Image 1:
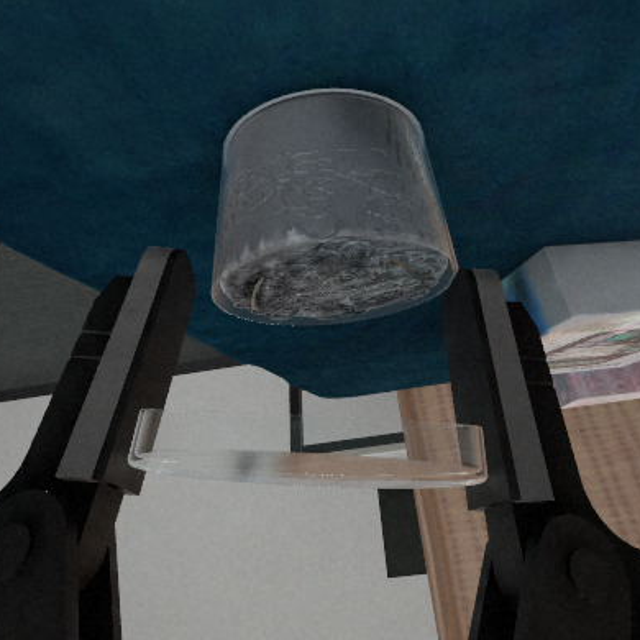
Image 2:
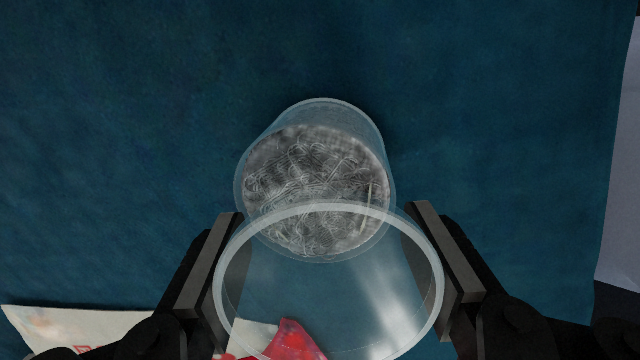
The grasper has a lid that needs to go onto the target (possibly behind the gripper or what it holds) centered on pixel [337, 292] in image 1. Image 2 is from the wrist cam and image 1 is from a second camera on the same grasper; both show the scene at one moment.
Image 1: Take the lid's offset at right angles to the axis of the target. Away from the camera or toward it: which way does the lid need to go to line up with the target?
away
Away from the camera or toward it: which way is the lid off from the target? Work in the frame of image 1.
toward
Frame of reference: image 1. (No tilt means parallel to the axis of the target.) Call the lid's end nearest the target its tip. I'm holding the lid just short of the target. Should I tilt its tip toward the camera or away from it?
Away from the camera.
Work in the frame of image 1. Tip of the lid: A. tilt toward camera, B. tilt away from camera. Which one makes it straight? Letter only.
B
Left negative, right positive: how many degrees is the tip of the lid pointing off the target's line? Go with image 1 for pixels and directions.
8°
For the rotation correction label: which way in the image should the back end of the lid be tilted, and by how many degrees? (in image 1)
Right, 8°
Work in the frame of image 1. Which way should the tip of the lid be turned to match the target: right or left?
Left
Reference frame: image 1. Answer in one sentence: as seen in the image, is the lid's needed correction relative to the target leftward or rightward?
Its needed correction is rightward.
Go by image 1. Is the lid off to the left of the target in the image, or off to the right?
It's off to the left.
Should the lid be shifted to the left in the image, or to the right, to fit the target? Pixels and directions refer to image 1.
It should be shifted to the right.
